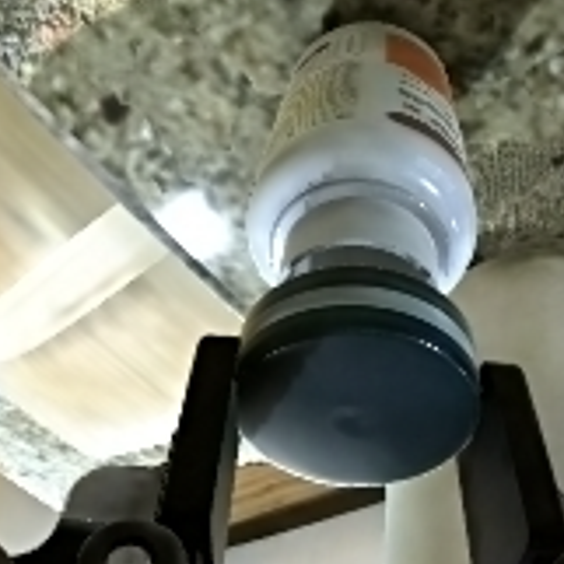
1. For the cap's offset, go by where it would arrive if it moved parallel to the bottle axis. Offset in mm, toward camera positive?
1.6 mm
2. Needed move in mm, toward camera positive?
-1.6 mm
